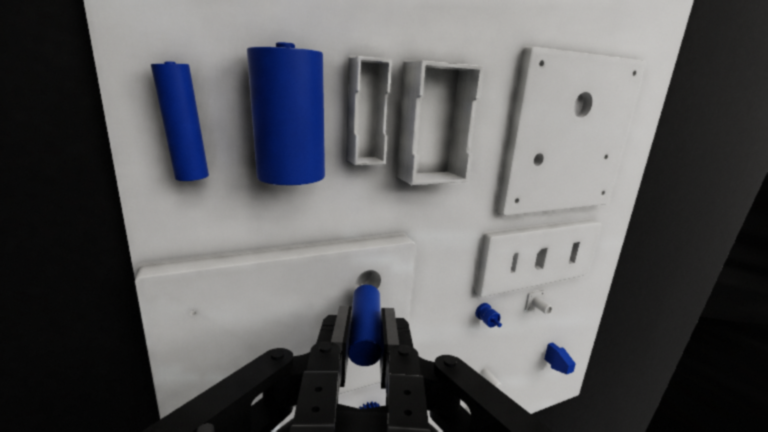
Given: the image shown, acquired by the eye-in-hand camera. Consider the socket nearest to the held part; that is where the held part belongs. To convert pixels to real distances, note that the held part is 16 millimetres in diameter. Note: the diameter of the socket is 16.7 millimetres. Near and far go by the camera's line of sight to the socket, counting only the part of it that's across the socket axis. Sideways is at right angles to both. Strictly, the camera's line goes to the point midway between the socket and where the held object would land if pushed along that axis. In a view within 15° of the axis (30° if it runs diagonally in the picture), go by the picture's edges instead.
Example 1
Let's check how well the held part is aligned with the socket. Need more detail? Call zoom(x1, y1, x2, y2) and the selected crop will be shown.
zoom(320, 260, 450, 390)
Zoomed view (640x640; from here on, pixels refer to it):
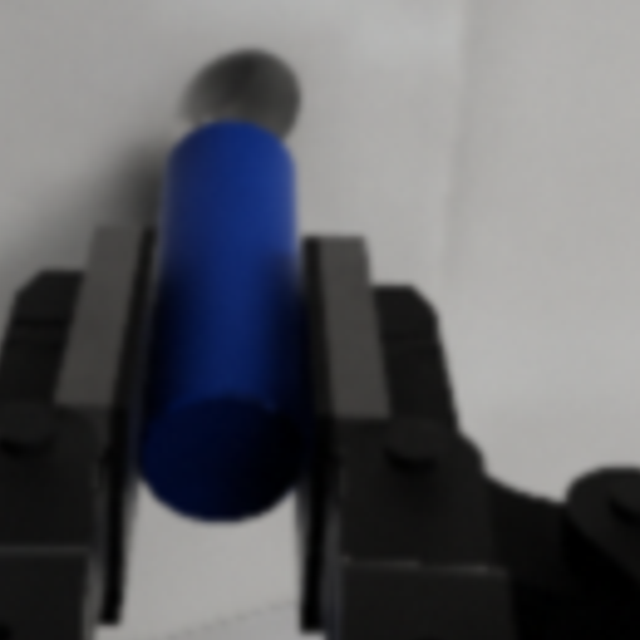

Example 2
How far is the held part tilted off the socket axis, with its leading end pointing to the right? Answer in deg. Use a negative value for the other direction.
+19

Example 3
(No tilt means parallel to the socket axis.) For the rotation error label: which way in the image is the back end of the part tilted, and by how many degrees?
Left, 19°

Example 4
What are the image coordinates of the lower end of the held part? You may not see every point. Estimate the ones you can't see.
(230, 176)

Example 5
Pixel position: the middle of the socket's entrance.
(237, 112)

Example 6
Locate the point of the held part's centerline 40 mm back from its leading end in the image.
(223, 398)

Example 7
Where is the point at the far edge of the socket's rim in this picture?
(269, 155)

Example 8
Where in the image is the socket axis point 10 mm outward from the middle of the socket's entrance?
(268, 152)

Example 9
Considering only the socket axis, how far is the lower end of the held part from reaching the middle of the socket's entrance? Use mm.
8.0 mm

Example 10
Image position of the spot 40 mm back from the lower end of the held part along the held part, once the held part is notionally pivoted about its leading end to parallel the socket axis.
(373, 374)

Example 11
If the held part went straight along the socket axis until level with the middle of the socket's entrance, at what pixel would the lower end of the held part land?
(206, 143)
